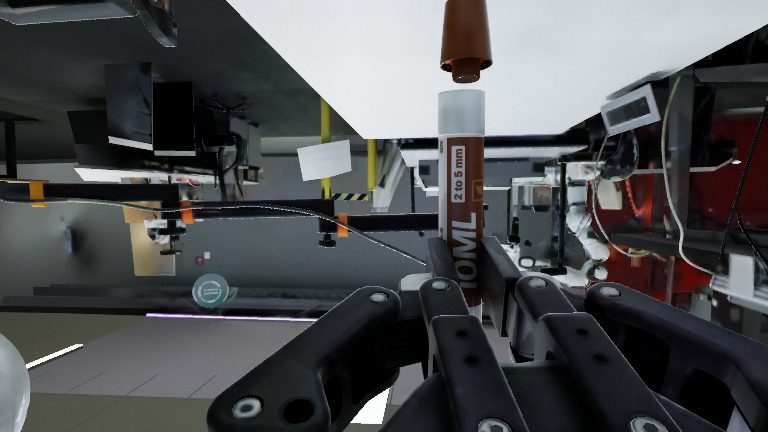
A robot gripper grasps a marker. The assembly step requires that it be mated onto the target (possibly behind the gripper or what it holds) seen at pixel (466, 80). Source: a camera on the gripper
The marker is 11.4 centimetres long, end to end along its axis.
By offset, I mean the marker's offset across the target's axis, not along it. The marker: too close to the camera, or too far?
Too far
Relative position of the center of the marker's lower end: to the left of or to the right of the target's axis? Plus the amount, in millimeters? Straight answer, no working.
left, 1.8 mm
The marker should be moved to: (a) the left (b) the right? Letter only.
b
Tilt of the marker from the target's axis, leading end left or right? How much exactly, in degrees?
right, 1°
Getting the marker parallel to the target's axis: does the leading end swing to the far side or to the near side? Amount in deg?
far side, 5°
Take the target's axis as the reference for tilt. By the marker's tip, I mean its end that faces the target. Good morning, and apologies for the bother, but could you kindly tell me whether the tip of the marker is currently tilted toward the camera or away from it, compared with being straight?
Toward
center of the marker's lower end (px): [461, 92]
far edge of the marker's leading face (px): [461, 96]
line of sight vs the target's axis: 75°
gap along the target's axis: 3.0 mm
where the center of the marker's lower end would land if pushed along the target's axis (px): [461, 85]
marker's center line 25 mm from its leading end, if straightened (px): [461, 159]
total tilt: 6°
